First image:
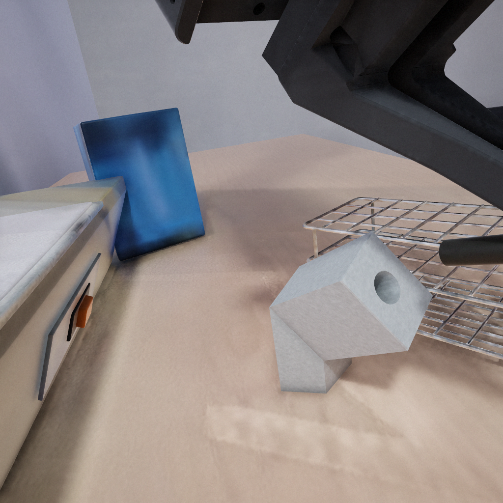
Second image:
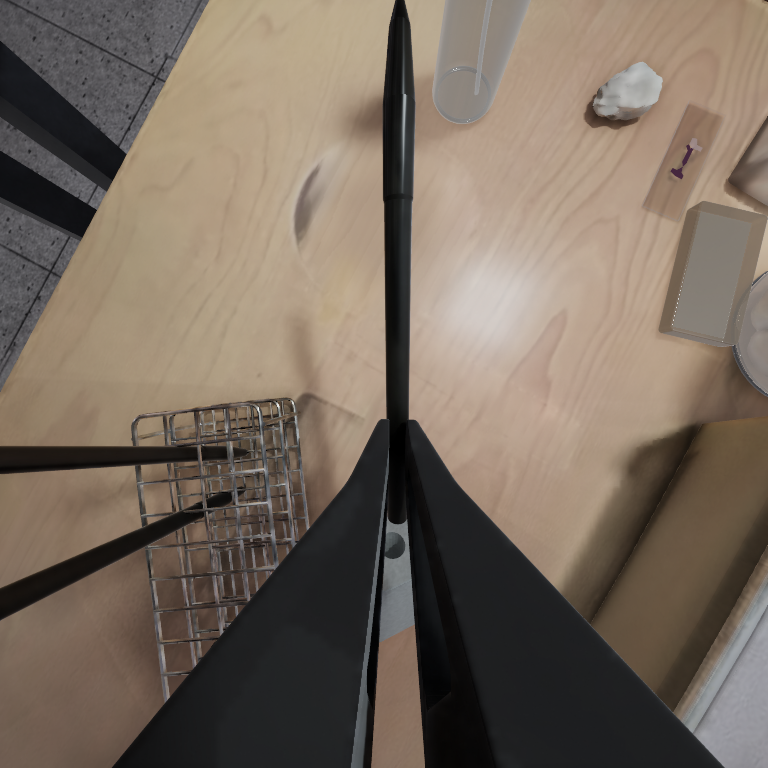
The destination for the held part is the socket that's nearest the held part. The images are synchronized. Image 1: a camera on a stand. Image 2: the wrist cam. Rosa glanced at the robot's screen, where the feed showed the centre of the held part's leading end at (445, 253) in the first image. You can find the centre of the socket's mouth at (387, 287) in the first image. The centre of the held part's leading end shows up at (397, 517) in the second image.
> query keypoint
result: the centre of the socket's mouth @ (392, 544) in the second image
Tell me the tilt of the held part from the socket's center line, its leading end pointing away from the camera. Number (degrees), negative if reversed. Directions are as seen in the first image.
-2
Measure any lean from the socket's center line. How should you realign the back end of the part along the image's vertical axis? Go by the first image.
Tilt it up
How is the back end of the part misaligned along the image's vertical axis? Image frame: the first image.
Tilted down
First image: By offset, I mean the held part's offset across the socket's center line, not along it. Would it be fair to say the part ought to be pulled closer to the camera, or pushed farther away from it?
pushed
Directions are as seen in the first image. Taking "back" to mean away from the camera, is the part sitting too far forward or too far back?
too far forward
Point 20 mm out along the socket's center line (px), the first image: (436, 272)
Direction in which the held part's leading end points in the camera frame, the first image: [-0.54, 0.08, 0.84]
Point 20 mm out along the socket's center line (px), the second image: (392, 517)
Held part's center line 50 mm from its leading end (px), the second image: (398, 394)
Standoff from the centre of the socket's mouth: 27.1 mm
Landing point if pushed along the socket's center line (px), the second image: (396, 556)
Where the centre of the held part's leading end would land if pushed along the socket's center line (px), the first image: (377, 276)
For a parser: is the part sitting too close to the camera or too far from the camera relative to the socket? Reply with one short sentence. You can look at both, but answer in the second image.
It is too close to the camera.
